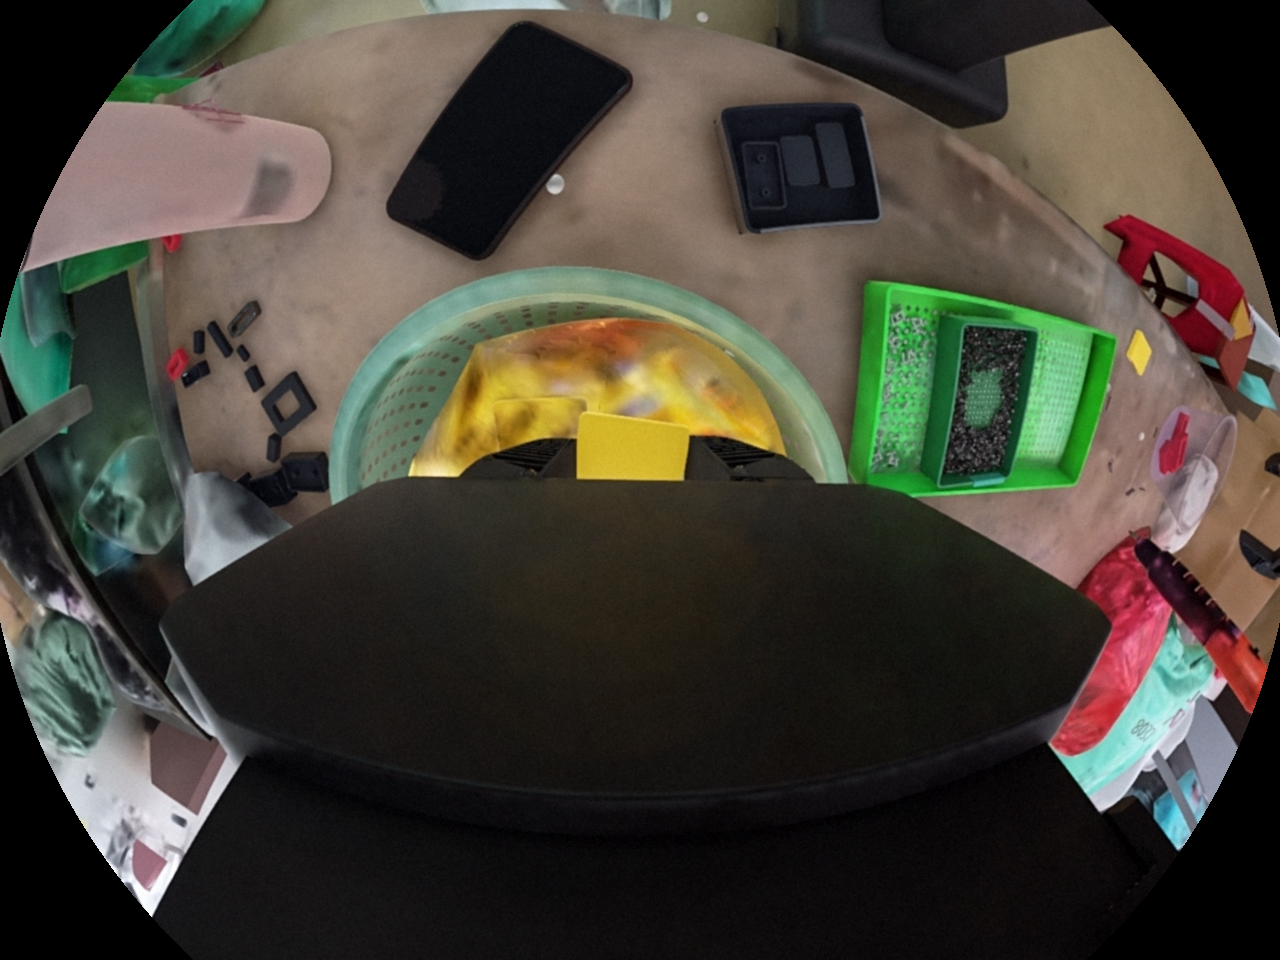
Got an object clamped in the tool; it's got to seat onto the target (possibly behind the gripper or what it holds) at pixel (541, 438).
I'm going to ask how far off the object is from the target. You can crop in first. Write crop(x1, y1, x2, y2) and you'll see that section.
crop(430, 260, 820, 650)
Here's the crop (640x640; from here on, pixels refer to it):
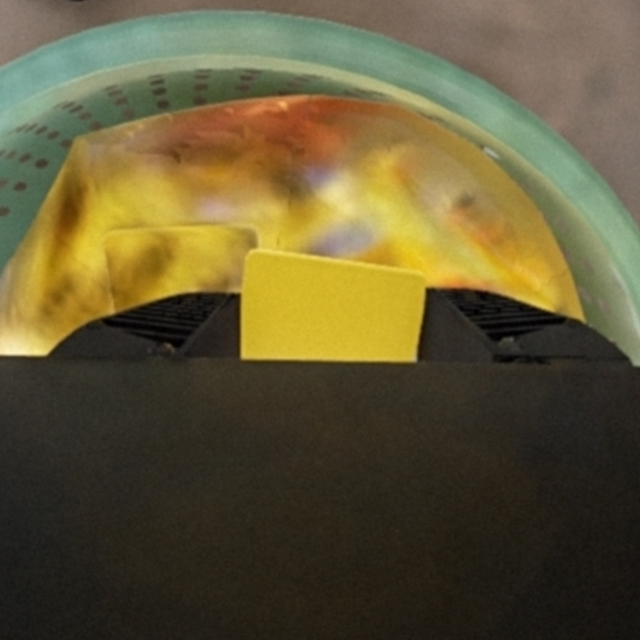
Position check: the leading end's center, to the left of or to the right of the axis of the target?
right
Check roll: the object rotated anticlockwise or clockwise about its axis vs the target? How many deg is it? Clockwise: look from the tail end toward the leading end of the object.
9° clockwise
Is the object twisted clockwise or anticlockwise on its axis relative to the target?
clockwise
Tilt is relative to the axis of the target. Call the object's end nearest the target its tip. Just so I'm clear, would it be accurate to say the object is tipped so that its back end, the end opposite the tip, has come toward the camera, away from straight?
Yes
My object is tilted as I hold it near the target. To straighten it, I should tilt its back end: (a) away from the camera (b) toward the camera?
a
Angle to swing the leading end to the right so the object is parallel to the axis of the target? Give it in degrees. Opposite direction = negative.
-4
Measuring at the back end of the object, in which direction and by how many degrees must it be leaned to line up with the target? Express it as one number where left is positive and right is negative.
-4°
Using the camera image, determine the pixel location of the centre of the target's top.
(183, 293)
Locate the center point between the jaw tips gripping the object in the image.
(330, 338)
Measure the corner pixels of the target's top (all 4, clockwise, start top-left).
(100, 237), (256, 230), (265, 347), (118, 350)
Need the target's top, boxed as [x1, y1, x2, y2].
[100, 230, 265, 350]
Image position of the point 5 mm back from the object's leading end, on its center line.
(327, 332)
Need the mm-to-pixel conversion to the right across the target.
3.9
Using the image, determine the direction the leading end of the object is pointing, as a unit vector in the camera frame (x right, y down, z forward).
[0.00, -0.25, 0.97]
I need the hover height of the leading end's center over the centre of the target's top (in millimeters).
19
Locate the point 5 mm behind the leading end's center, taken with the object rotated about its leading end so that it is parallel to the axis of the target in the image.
(328, 338)
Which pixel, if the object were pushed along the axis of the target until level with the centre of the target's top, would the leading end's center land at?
(329, 294)
